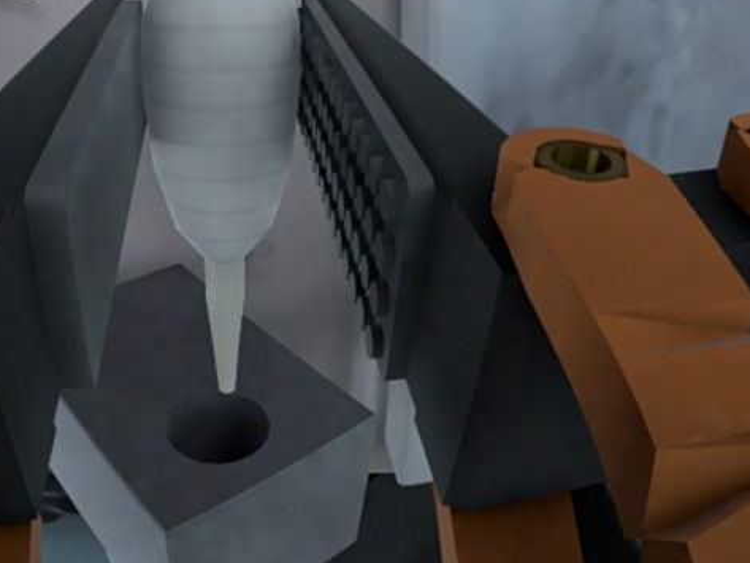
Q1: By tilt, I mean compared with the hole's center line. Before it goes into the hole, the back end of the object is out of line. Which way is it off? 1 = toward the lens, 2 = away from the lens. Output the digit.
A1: 2

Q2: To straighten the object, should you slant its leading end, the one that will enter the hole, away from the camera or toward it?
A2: away

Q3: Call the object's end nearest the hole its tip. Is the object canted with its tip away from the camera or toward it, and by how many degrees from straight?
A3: Tip toward the camera, 6°

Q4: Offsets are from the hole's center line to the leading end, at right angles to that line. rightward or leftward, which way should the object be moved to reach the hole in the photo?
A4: leftward

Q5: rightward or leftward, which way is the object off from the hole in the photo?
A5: rightward

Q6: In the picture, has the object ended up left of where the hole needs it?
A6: No
